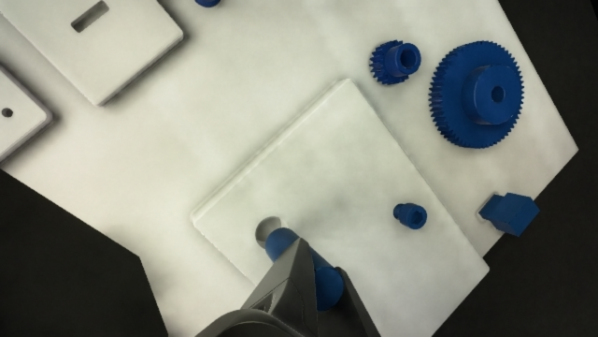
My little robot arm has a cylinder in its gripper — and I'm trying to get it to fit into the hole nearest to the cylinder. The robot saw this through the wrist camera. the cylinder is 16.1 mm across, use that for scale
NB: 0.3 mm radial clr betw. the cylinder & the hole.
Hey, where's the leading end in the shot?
(281, 244)
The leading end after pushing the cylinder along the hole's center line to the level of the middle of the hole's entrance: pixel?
(274, 236)
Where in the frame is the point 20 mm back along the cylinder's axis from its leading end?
(295, 259)
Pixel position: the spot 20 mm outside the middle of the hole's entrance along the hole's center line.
(283, 245)
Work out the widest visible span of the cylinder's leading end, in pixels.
35
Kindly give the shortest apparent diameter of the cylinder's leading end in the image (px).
32
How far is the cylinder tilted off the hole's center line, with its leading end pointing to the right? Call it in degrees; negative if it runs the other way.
-1
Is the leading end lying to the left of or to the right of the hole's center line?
right
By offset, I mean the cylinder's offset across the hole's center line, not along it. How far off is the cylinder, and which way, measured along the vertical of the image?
2 mm toward the bottom
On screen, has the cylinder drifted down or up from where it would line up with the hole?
Down
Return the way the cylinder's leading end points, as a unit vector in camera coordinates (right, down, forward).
[-0.33, -0.13, 0.93]
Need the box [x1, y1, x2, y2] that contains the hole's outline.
[255, 216, 288, 249]
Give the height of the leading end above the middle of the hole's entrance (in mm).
13
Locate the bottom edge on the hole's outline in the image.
(272, 249)
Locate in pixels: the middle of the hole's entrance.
(272, 233)
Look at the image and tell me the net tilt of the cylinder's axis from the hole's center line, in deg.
1
